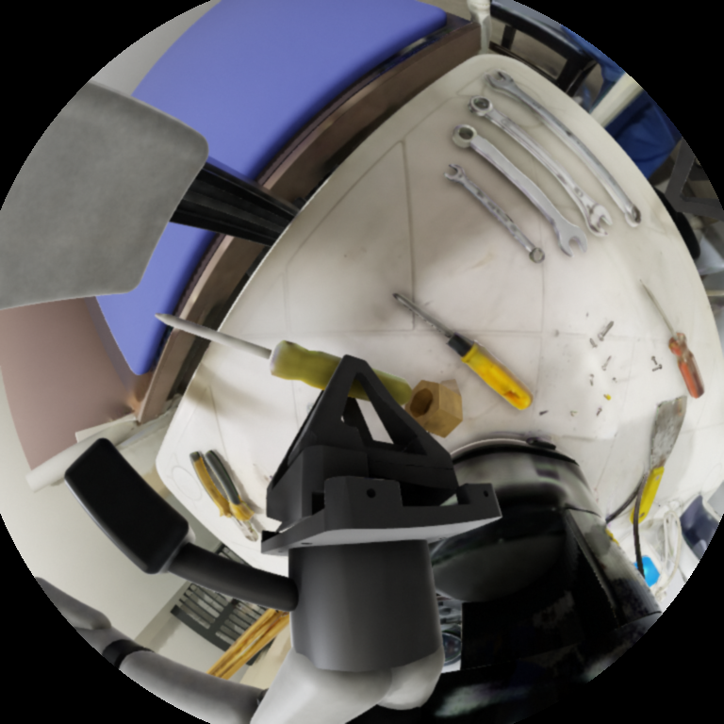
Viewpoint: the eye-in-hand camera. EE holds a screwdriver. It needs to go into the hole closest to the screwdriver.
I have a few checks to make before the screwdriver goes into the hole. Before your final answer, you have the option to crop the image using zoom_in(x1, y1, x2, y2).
zoom_in(300, 310, 480, 490)
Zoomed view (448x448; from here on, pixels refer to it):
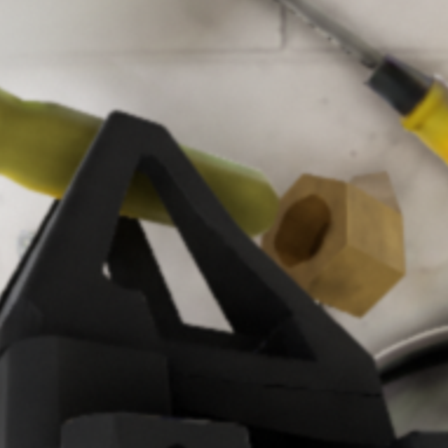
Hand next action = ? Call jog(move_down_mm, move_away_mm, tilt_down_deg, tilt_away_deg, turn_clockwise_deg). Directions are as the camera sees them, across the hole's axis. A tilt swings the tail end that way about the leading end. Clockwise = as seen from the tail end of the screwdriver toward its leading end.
jog(0.0, 0.0, -9, -4, 0)
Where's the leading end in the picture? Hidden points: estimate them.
(266, 211)
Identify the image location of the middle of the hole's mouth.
(301, 230)
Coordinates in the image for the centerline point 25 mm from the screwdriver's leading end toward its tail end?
(185, 188)
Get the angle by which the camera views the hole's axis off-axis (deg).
48.3
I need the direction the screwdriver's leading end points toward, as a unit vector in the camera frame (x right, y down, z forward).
[0.88, 0.29, 0.39]
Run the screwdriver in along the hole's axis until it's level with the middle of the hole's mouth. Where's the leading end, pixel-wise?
(301, 230)
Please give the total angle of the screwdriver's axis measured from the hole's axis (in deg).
10.1
